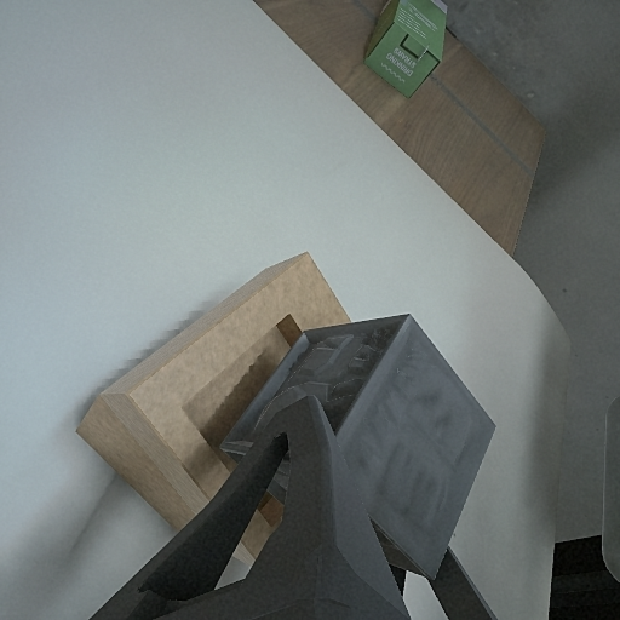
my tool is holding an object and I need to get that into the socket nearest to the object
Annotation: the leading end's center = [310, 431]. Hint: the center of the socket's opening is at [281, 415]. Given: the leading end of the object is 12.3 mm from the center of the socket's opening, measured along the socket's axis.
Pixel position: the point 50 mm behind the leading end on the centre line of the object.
[412, 442]
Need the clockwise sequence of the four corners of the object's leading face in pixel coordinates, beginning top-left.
[303, 329], [382, 418], [317, 537], [217, 446]
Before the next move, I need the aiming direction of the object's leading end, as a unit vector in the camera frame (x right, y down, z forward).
[-0.60, 0.13, 0.79]
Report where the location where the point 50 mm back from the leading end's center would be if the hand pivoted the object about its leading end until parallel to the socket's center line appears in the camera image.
[408, 440]
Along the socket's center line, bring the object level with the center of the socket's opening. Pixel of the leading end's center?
[292, 429]
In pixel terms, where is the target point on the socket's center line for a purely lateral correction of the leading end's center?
[298, 416]
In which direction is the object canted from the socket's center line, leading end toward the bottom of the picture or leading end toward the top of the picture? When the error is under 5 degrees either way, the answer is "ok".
ok
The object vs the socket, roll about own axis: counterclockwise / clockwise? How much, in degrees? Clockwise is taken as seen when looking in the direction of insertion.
counterclockwise, 11 degrees
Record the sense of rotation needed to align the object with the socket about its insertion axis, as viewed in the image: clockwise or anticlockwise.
clockwise
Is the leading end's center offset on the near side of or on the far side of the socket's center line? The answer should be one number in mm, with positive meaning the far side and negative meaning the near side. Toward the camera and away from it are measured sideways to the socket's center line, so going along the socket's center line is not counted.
5.7
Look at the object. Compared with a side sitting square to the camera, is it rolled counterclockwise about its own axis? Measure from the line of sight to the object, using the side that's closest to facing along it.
no
